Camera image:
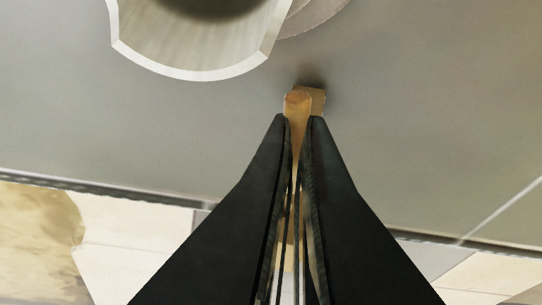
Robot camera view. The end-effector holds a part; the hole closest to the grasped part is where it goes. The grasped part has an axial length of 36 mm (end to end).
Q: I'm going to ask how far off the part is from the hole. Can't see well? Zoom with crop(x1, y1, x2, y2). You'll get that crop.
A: crop(210, 100, 380, 270)
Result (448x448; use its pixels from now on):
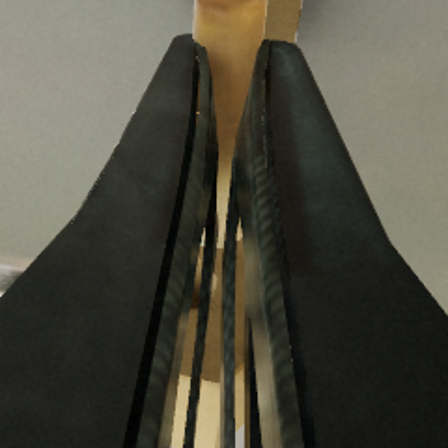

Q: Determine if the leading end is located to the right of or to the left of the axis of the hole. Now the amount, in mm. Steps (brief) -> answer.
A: Leading end at [214, 230], hole at [183, 281]
Gap along the axis ≈ 16.4 mm
Pushed straight in, it lands at [207, 300]
Its miss has a component of 25.6 px right
Scale that way ≈ 7.23 px/mm
Offset = 25.6 / 7.23 = 3.5 mm
Final answer: right, 3.5 mm

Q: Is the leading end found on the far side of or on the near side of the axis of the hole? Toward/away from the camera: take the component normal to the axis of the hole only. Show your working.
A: Leading end at [214, 230], hole at [183, 281]
Gap along the axis ≈ 16.4 mm
Pushed straight in, it lands at [207, 300]
Its miss has a component of 16.8 px to the near side
Scale that way ≈ 6.18 px/mm
Offset = 16.8 / 6.18 = 2.7 mm
Final answer: near side

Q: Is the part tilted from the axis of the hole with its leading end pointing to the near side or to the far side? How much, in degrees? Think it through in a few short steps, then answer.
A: If it were straight, the part would be seen about 36° from end-on
It's seen about 41° from end-on
Its tail end leans 41 - 36 = 5° to the far side, so its leading end points to the near side
Final answer: near side, 5°

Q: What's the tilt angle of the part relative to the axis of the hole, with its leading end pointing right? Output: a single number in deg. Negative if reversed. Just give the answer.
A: 1
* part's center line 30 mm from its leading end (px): [228, 39]
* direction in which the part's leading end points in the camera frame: [-0.01, 0.72, 0.69]
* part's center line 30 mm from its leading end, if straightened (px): [231, 56]
